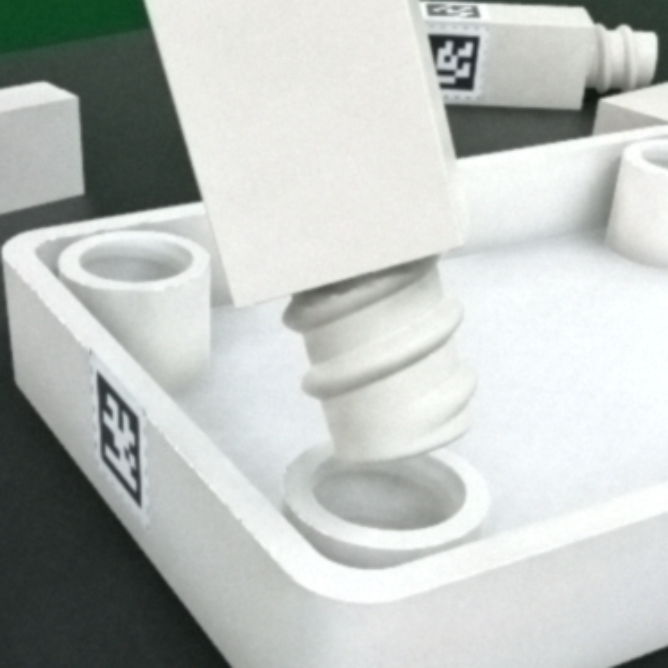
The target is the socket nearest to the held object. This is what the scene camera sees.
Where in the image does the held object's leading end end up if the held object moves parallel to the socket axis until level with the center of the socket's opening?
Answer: (395, 530)
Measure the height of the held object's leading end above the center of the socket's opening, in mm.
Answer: 15.2
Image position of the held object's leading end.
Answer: (405, 443)
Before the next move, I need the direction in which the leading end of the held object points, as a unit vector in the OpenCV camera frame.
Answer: [0.28, 0.92, 0.28]
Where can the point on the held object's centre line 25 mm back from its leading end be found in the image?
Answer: (360, 270)
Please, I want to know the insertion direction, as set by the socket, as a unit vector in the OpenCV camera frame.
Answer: [-0.02, 0.80, 0.60]
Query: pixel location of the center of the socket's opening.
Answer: (388, 486)
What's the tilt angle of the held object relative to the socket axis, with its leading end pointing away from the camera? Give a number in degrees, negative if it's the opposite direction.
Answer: -17
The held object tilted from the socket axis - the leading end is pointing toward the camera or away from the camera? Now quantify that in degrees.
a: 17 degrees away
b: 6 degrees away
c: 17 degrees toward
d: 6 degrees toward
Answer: c
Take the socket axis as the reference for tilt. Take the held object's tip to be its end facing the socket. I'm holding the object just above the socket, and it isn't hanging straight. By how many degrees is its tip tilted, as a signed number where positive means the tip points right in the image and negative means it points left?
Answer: 20°
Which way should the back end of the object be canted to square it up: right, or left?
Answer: It should be canted right.
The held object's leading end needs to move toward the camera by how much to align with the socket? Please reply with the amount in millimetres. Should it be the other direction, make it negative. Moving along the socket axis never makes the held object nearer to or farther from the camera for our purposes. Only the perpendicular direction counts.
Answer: -12.0
